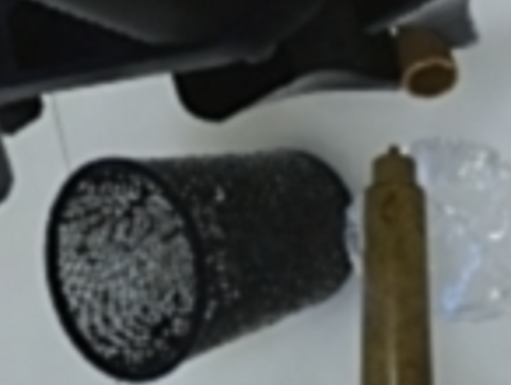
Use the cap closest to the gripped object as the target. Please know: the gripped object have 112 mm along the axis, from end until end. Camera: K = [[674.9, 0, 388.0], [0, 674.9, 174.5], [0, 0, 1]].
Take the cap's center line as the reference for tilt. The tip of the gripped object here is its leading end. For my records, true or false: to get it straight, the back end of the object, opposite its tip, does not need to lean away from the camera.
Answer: True

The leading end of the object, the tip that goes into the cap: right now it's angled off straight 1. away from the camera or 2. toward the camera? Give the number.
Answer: 2

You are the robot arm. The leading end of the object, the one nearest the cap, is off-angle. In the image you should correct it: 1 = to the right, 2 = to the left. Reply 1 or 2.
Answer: 2
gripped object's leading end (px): [394, 145]
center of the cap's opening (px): [431, 80]
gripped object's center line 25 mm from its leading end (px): [395, 242]
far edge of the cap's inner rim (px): [433, 95]
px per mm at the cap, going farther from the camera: 2.7
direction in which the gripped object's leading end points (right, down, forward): [-0.01, -0.86, 0.51]
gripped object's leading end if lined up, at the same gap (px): [443, 133]
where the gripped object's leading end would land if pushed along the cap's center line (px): [384, 91]
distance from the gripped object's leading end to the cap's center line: 12.0 mm
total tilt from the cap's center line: 9°
